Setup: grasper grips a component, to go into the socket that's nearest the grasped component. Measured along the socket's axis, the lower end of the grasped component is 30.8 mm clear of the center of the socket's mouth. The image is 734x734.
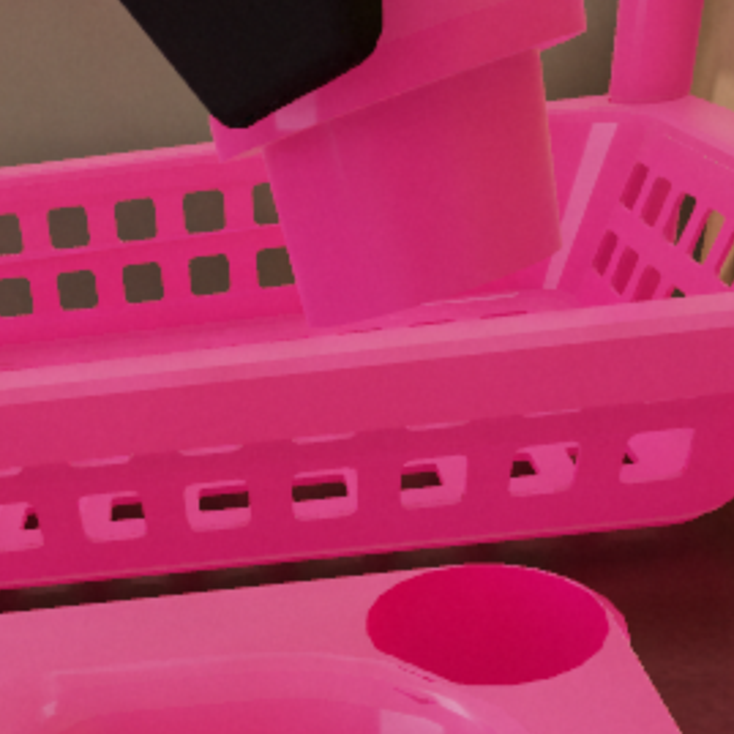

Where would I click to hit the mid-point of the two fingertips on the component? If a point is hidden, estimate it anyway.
[427, 56]
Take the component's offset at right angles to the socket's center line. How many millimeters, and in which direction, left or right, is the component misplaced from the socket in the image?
6.0 mm, left
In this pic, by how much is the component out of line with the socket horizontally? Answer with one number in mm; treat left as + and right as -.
+6.0 mm
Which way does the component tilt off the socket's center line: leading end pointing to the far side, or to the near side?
Near side
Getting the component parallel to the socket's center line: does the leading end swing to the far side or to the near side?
Far side
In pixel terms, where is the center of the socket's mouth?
[483, 622]
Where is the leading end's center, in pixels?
[431, 285]
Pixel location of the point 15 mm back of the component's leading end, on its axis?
[392, 86]
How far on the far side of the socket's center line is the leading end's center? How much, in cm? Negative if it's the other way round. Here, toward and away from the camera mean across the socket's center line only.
0.39
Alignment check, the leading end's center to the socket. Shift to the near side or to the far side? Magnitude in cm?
Near side, 0.39 cm
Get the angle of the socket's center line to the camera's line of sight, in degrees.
59.9 degrees
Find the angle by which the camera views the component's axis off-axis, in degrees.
84.2 degrees
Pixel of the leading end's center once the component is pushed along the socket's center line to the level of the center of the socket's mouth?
[425, 603]
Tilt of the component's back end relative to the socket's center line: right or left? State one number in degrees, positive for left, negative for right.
13.1
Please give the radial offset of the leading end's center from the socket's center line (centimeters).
0.71 cm
